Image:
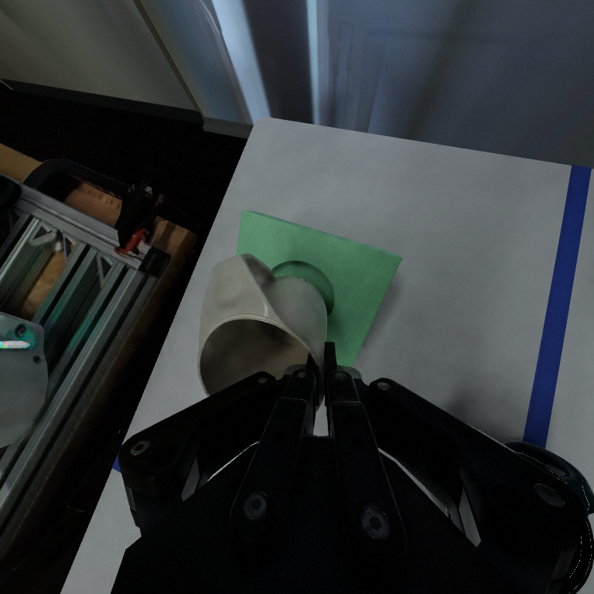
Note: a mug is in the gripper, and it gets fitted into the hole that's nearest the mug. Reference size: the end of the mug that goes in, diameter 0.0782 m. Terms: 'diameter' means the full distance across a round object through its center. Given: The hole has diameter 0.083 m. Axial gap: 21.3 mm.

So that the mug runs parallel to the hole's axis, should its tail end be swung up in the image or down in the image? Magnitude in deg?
down, 1 degree

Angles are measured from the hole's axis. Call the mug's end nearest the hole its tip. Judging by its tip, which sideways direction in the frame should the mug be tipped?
Right

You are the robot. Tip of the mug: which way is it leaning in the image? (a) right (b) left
b

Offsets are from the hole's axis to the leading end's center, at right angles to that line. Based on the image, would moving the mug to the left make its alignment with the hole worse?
Yes

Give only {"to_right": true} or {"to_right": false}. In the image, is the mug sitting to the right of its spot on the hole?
{"to_right": false}

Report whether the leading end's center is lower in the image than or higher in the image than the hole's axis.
lower

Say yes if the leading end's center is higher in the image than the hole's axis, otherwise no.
no
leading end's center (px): (289, 311)
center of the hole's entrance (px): (296, 297)
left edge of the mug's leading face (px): (253, 308)
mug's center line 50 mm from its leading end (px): (277, 335)
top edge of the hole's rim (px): (296, 260)
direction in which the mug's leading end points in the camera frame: [0.15, -0.33, 0.93]
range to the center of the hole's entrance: 23.6 cm
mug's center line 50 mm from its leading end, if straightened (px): (271, 335)
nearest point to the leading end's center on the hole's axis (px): (291, 304)
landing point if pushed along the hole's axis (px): (294, 303)
